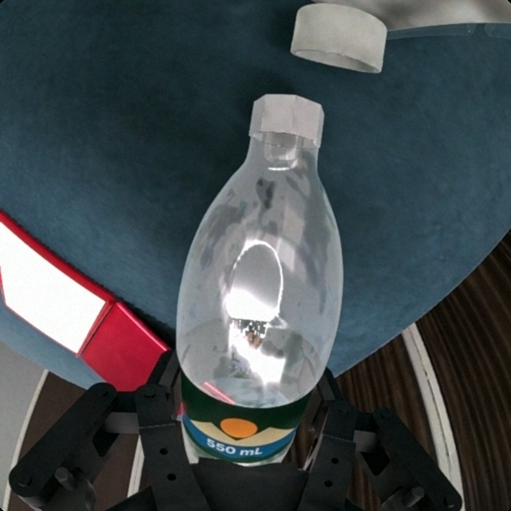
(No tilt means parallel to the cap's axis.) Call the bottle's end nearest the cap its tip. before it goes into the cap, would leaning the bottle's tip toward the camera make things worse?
no
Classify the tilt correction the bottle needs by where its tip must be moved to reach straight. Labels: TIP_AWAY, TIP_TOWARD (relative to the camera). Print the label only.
TIP_TOWARD
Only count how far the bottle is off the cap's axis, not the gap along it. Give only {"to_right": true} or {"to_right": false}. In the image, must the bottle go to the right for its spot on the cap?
{"to_right": true}
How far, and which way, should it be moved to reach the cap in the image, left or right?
13.5 mm right
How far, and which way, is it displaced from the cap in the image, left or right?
13.5 mm left
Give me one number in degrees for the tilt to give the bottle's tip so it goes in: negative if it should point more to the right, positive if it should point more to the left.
-2°
